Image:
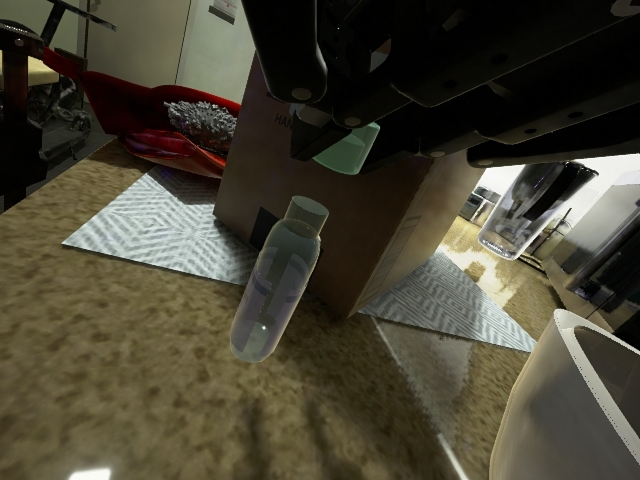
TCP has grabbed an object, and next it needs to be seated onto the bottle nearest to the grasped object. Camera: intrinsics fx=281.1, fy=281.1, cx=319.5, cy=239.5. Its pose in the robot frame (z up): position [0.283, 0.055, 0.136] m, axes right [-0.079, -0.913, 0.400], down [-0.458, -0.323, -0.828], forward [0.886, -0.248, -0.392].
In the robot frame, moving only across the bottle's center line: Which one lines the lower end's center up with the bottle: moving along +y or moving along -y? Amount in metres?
0.0011 m +y
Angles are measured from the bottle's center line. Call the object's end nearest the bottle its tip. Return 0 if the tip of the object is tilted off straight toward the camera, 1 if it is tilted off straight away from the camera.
1
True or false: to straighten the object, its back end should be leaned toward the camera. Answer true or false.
false
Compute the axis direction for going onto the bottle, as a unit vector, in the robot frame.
[0.00, 0.00, -1.00]
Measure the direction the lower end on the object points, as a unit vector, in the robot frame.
[0.13, -0.05, -0.99]
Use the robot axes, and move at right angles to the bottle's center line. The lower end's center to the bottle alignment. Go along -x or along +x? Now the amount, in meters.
0.0013 m +x
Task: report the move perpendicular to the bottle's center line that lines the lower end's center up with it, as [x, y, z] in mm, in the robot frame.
[1.3, 1.1, 0.0]
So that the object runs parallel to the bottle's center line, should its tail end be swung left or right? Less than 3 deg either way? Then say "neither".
neither
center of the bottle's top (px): [310, 205]
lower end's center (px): [333, 161]
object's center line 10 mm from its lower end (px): [342, 139]
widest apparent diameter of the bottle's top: 40 px
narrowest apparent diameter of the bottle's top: 12 px
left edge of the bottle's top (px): [292, 196]
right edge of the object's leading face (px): [358, 172]
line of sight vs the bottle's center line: 73 deg
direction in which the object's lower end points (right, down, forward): [-0.36, 0.78, 0.51]
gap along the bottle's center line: 0.0229 m
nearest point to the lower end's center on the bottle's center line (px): [330, 160]
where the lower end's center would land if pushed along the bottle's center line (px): [313, 206]
